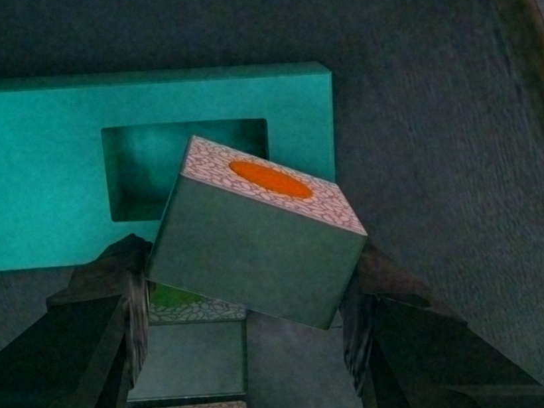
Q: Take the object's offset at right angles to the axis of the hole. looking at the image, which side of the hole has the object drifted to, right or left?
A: right

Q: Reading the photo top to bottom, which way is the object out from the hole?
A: Toward the bottom

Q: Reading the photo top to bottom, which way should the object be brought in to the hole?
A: Toward the top

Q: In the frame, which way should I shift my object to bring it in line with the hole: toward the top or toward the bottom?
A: top

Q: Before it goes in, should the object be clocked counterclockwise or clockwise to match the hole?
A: counterclockwise

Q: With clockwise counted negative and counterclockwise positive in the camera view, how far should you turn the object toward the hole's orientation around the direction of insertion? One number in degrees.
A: +23°

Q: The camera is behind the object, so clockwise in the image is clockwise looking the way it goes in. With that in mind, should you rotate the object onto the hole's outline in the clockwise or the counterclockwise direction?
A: Rotate it in the counterclockwise direction.
